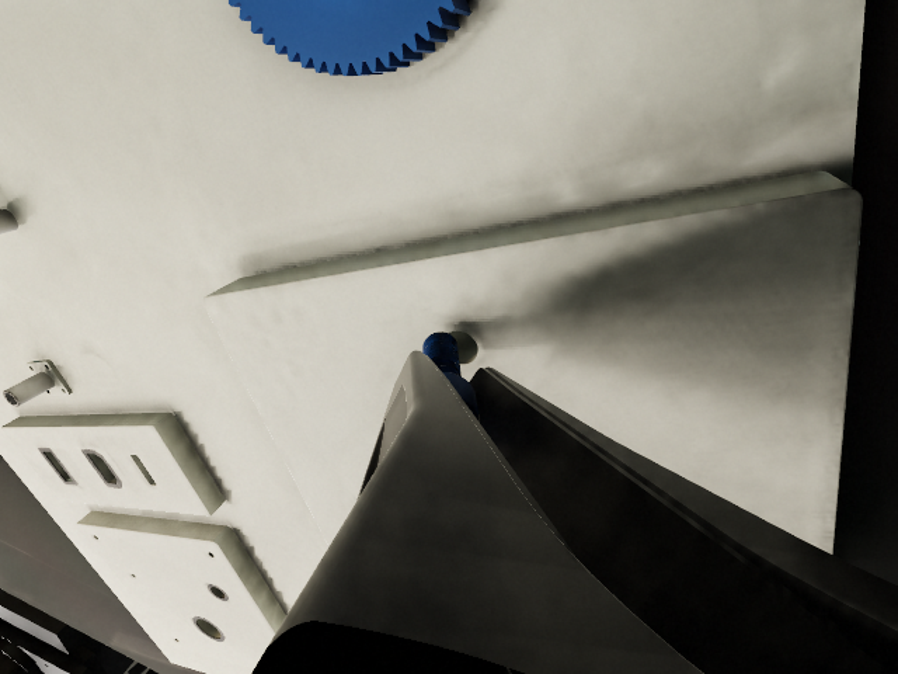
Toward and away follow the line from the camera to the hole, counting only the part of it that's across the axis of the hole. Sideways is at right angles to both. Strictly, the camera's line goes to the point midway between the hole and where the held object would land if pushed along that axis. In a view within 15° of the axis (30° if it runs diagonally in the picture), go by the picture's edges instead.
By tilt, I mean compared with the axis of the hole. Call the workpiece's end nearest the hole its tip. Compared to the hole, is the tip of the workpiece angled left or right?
Left.
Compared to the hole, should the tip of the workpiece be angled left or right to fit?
Right.
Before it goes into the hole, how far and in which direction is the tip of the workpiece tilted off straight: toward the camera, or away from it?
12° away from the camera
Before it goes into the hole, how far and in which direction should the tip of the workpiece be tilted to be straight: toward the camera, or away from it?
12° toward the camera
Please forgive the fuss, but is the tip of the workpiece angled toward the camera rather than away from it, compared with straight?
No
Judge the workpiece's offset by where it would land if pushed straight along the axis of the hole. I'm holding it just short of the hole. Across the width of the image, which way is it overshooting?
To the left.
